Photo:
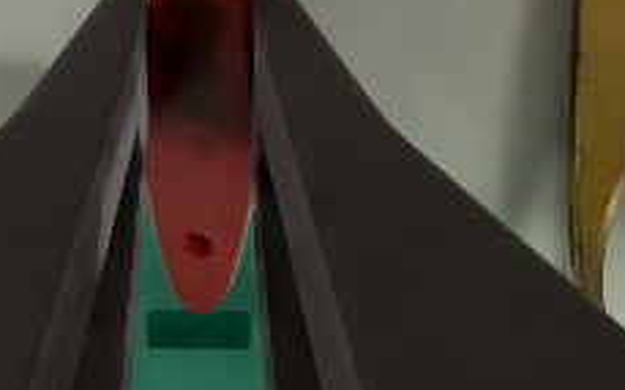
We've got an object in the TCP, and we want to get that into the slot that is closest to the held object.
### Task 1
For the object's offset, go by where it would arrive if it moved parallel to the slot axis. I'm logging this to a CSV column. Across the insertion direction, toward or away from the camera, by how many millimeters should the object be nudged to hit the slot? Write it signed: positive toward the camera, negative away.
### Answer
2.2
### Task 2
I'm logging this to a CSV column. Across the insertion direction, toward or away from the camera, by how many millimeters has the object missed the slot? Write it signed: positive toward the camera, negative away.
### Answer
-2.2
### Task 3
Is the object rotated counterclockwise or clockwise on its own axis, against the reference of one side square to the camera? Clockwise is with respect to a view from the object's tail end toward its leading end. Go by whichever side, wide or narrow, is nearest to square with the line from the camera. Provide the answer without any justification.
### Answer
Clockwise
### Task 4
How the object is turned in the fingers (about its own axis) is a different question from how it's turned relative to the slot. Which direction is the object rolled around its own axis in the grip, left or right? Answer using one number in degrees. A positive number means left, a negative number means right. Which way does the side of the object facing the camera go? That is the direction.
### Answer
+14
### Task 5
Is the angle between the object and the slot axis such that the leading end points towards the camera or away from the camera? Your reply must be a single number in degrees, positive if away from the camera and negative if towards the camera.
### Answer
+8
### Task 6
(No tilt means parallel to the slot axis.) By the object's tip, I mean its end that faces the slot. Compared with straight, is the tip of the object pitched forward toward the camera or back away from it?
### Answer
The tip is pitched back away from the camera.
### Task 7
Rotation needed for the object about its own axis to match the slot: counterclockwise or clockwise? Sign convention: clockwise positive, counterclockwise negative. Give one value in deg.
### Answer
-14
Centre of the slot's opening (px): [198, 329]
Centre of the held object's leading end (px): [201, 299]
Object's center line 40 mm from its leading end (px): [200, 74]
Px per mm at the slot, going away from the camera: 6.9
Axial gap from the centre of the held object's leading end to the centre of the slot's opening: 2.6 mm
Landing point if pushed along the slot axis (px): [201, 313]
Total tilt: 8°
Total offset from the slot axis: 2.3 mm
